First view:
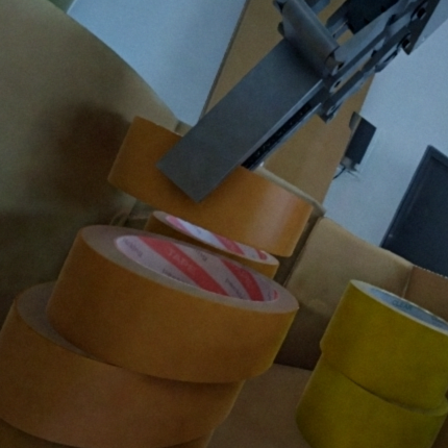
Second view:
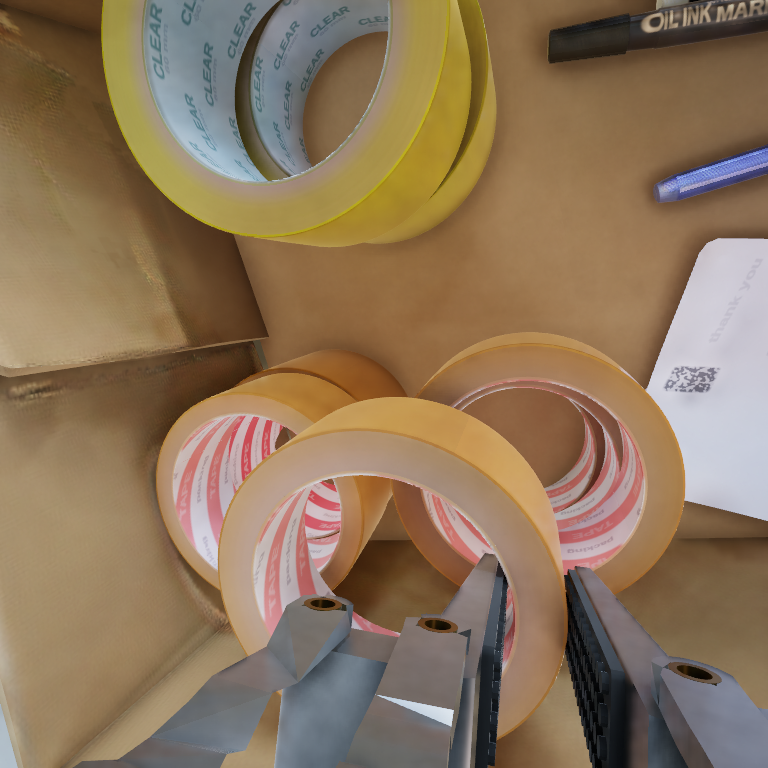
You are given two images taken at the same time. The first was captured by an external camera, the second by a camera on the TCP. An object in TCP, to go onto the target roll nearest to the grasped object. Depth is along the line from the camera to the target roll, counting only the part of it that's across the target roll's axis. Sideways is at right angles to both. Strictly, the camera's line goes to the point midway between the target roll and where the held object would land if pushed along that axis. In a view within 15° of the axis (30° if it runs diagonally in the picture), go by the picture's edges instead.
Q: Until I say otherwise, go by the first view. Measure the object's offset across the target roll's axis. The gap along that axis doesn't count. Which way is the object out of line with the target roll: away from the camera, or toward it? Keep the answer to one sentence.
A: It is out of line away from the camera.

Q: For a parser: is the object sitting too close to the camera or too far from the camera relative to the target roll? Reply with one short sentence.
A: It is too far from the camera.

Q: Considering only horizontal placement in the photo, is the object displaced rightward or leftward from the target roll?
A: It's displaced leftward.
